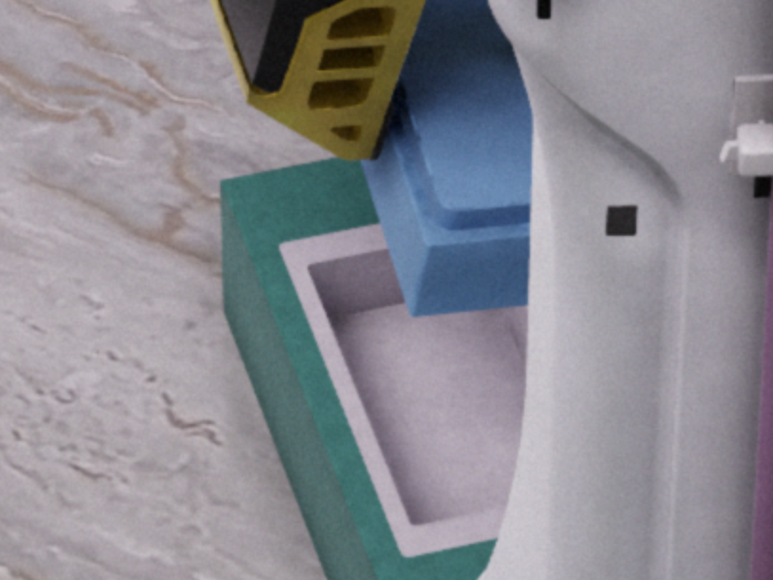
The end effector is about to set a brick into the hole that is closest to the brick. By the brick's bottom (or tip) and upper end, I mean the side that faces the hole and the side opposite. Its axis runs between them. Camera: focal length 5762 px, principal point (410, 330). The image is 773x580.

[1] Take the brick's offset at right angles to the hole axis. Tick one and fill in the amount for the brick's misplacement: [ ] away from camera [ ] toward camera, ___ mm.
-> Away from camera, 11.9 mm
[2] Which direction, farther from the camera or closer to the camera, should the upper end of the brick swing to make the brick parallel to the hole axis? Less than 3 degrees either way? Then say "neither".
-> Farther
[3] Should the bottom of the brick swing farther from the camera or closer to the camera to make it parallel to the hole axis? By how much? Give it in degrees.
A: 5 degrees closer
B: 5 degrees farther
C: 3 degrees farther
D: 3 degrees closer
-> A
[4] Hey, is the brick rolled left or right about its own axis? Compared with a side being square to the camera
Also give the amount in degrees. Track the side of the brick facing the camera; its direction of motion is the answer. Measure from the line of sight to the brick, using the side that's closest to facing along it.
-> Right, 24 degrees
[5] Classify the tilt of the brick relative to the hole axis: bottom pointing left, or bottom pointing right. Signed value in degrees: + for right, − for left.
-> -8
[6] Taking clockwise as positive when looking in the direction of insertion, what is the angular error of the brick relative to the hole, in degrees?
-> 2°
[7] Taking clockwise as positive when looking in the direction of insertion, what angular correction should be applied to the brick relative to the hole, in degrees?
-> -2°
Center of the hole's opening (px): (452, 373)
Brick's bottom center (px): (453, 167)
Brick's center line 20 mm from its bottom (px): (470, 90)
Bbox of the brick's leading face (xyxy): [321, 23, 588, 318]
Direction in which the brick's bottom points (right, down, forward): [-0.14, 0.63, 0.76]
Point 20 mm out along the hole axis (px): (453, 292)
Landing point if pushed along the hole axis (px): (450, 325)
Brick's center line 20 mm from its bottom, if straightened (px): (454, 81)
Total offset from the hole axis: 11.9 mm
